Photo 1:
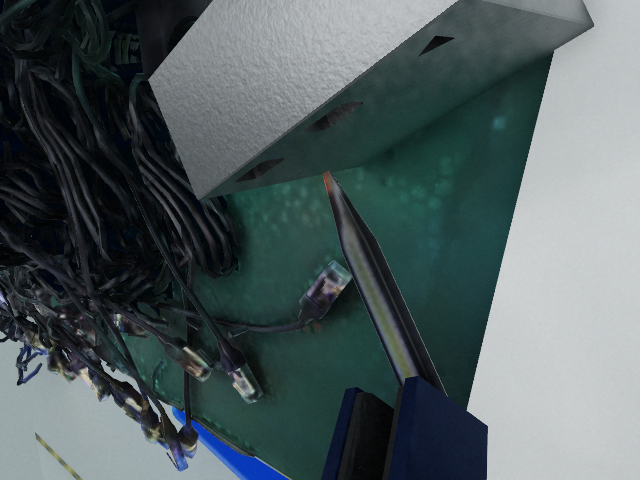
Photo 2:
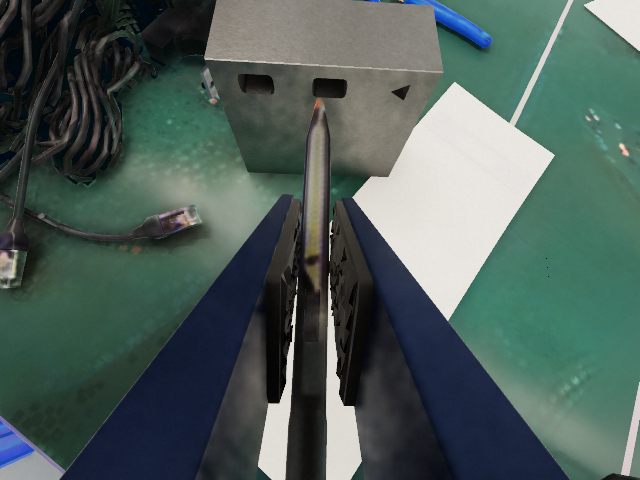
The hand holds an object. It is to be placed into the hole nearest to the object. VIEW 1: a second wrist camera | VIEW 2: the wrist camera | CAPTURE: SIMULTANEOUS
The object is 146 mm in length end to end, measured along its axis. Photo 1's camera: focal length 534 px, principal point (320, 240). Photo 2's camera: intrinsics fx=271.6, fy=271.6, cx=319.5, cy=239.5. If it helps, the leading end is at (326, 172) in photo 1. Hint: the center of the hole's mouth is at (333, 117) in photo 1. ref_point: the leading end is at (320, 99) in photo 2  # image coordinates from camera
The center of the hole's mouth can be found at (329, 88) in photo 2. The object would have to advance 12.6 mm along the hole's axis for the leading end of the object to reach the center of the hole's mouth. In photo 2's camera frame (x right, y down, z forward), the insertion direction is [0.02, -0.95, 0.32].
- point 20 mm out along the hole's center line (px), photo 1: (363, 188)
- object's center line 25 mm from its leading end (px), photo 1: (366, 262)
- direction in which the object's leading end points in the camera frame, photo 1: [-0.40, -0.91, 0.04]
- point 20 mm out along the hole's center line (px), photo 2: (328, 124)
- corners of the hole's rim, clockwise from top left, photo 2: (312, 77), (348, 79), (345, 98), (312, 96)
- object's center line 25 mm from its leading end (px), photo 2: (318, 150)
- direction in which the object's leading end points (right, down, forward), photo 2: [0.03, -0.96, 0.29]
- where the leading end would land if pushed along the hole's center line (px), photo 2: (320, 76)
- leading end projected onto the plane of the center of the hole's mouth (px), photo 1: (306, 126)

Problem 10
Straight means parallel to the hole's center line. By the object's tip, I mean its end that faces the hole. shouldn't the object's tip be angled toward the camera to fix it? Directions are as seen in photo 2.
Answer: no

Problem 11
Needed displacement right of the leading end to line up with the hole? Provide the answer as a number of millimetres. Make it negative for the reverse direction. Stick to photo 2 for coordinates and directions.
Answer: 4.0

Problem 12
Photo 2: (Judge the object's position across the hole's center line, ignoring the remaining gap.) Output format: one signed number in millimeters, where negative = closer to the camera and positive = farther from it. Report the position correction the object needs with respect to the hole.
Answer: 6.2

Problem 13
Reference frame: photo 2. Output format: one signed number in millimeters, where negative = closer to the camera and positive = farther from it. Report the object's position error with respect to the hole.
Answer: -6.2

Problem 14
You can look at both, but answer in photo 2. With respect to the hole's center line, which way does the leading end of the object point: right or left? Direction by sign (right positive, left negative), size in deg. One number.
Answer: 0
